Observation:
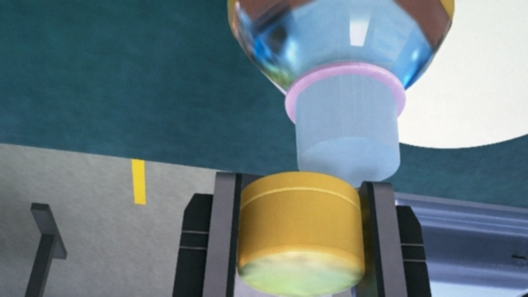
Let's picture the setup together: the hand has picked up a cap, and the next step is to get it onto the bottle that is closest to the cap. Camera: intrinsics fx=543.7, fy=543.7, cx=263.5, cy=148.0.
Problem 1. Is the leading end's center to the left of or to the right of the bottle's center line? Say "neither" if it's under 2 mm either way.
left

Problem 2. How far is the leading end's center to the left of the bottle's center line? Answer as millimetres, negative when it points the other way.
13.3

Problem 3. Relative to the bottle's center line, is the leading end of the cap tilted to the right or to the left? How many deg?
left, 1.2 degrees

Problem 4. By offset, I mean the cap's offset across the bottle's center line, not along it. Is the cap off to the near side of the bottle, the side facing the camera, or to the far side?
far

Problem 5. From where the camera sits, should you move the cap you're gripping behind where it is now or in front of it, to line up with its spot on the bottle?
In front

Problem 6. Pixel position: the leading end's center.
(298, 201)

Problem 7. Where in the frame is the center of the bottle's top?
(348, 164)

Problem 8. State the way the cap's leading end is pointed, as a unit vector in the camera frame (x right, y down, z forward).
[0.02, -0.83, 0.56]

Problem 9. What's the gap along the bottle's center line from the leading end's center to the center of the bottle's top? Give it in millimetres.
8.8 mm

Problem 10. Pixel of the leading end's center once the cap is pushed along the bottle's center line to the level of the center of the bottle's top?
(298, 173)
